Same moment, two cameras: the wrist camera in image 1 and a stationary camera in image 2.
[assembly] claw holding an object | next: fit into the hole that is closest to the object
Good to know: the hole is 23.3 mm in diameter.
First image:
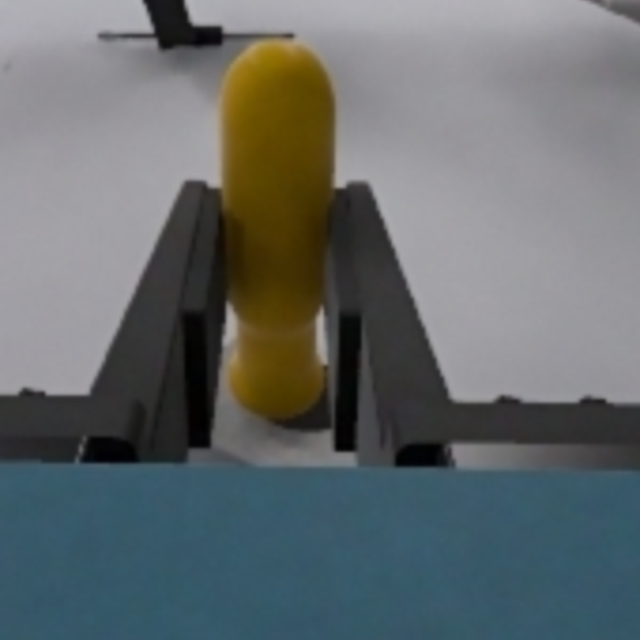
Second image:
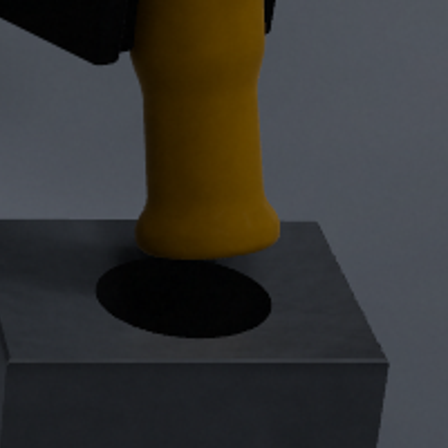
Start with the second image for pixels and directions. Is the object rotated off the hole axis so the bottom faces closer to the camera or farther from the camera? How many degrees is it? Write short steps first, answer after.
If it were straight, the object would be seen about 64° from end-on
It's seen about 78° from end-on
Its top leans 78 - 64 = 14° farther from the camera, so its bottom points closer to the camera
Answer: 14° closer
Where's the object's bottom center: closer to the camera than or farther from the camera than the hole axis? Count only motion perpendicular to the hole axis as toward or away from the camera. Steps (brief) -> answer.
The second image: bottom at (208, 246), hole at (183, 296)
The first image: bottom at (276, 381), hole at (305, 394)
Let g be the gap along the axis, d the offset away from the second image's camera, and s the offset to the right in the second image
s ≈ 2.5 mm
In the second image it looks 7.0 mm out along the axis: 0.89 g + 0.45 d = 7.0
In the first image it looks 1.9 mm out along the axis: 0.8 g - 0.45 d + 0.4 s = 1.9
Solving: g = 4.7 mm, d = 6.3 mm
Answer: farther
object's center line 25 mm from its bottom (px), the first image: (276, 296)
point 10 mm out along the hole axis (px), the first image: (308, 354)
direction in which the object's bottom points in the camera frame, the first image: [0.01, 0.73, 0.68]
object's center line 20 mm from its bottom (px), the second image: (199, 97)
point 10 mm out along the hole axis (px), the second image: (191, 228)
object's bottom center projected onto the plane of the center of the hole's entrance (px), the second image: (204, 278)
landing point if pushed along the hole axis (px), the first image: (275, 400)
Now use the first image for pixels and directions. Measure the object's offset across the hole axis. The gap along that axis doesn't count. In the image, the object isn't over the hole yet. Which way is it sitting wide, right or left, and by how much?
Left, 6.0 mm
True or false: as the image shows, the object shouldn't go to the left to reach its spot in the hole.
True
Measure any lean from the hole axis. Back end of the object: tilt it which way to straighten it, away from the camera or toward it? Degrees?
Away from the camera, 16°
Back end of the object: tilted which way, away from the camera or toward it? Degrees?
Toward the camera, 16°
